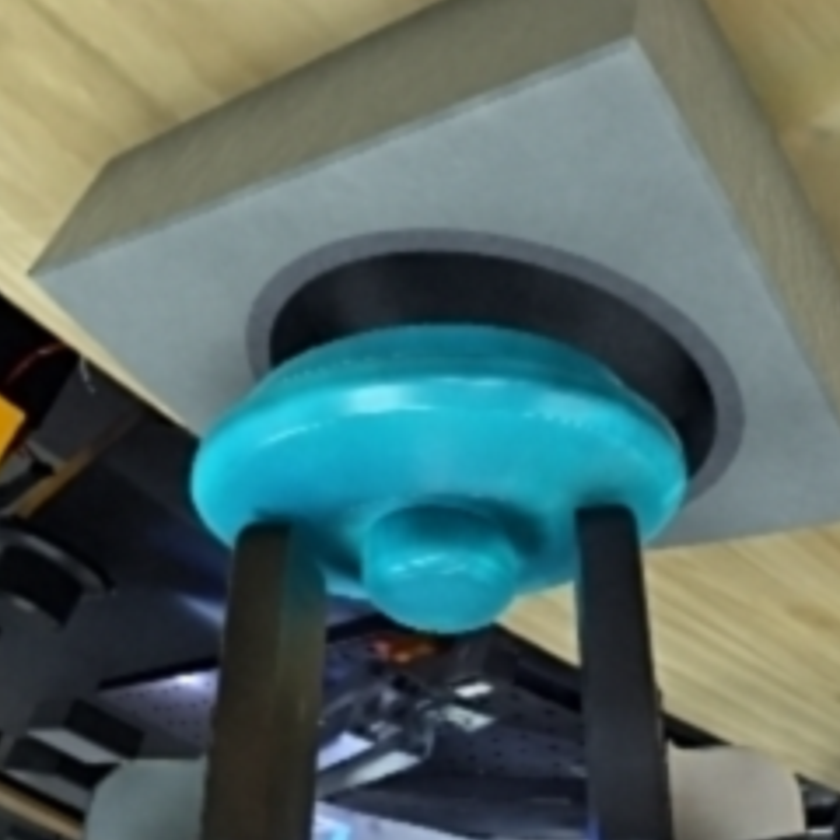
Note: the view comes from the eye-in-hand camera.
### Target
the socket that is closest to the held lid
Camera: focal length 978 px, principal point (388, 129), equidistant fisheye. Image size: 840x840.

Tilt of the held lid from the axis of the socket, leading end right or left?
left
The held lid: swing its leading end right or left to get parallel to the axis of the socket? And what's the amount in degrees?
right, 16°
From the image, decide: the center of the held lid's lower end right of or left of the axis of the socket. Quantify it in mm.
left, 5 mm
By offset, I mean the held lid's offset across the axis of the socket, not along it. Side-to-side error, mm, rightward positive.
-5 mm
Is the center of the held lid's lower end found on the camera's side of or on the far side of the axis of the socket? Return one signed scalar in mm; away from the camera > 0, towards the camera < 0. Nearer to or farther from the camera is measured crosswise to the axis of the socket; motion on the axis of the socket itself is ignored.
-2
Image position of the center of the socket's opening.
(484, 410)
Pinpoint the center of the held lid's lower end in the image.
(436, 437)
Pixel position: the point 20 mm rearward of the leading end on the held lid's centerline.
(438, 590)
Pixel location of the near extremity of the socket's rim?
(531, 261)
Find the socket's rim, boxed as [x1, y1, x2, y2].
[268, 251, 715, 524]
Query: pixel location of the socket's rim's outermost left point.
(267, 345)
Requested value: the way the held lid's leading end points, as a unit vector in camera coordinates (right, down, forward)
[0.02, -0.66, 0.75]
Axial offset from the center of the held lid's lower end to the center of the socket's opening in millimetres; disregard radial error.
7 mm
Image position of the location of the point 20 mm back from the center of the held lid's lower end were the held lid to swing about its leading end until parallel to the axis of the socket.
(389, 582)
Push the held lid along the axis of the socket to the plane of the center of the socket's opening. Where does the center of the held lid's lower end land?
(450, 393)
